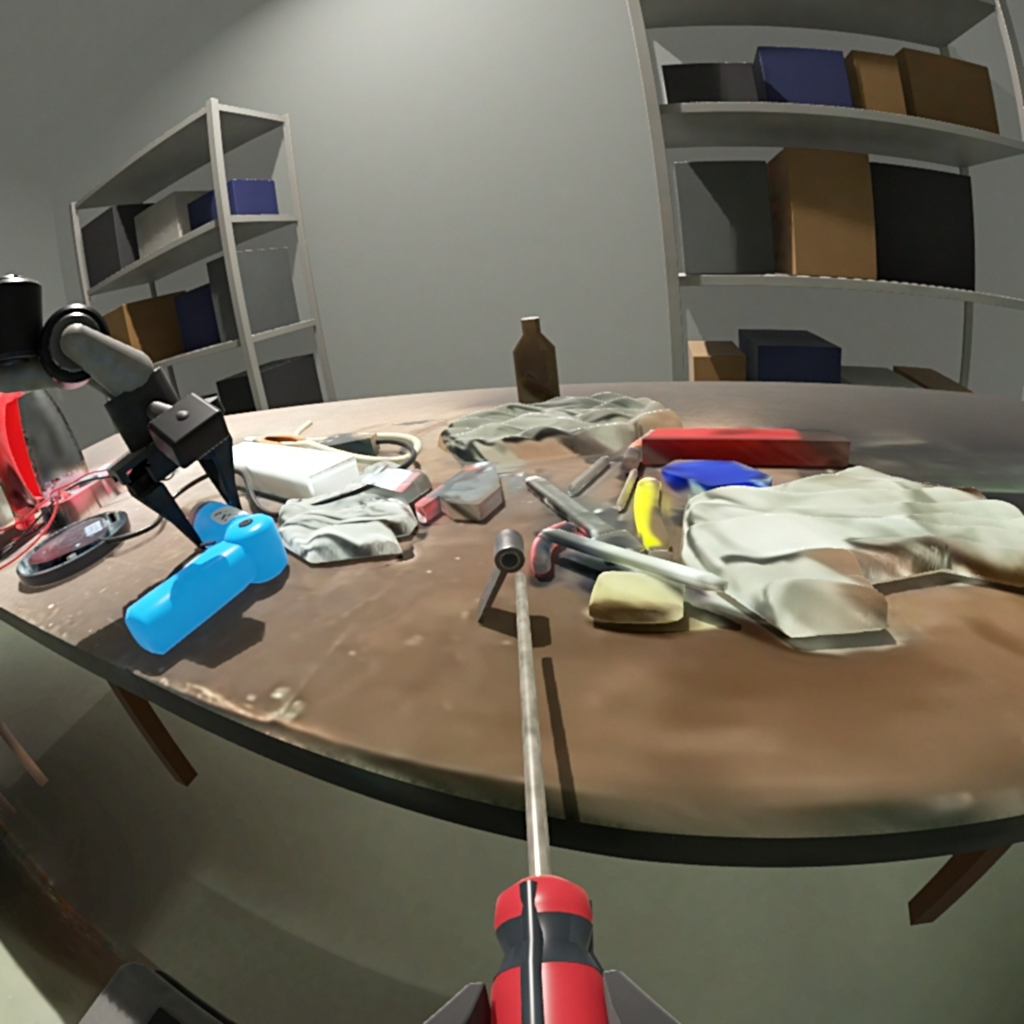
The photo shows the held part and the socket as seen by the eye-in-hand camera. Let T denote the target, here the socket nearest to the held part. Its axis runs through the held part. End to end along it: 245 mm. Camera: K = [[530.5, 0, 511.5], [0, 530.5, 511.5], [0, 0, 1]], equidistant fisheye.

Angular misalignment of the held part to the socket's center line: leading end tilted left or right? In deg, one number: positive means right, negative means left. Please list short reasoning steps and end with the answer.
Leading end at [520, 577]
50 mm back along its center line: [523, 629]
If it were straight, that would be at [524, 641]
The difference has a component of 0.5 px left
At about 2.46 px/mm, that's 0.5 / 2.46 = 0.2 mm
Its back end leans asin(0.2 / 50) = 0° that way
Final answer: 0
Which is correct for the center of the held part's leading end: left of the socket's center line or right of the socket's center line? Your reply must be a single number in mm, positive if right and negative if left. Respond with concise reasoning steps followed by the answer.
Leading end at [520, 577], socket at [509, 560]
Gap along the axis ≈ 13.9 mm
Pushed straight in, it lands at [519, 562]
Its miss has a component of 9.3 px right
Scale that way ≈ 1.96 px/mm
Offset = 9.3 / 1.96 = 4.7 mm
Final answer: 4.7
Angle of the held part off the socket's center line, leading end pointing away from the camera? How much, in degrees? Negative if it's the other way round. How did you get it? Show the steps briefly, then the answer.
Leading end at [520, 577]
50 mm back along its center line: [523, 629]
If it were straight, that would be at [524, 641]
The difference has a component of 11.9 px closer to the camera
At about 1.91 px/mm, that's 11.9 / 1.91 = 6.2 mm
Its back end leans asin(6.2 / 50) = 7° that way, so its leading end points farther from the camera
Final answer: 7
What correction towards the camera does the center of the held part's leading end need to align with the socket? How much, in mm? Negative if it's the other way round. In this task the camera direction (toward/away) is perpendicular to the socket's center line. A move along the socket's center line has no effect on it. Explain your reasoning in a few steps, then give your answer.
Leading end at [520, 577], socket at [509, 560]
Gap along the axis ≈ 13.9 mm
Pushed straight in, it lands at [519, 562]
Its miss has a component of 2.8 px farther from the camera
Scale that way ≈ 1.68 px/mm
Offset = 2.8 / 1.68 = 1.7 mm
Final answer: 1.7
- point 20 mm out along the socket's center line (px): [510, 581]
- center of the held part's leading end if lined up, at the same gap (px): [510, 574]
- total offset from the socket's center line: 5.0 mm
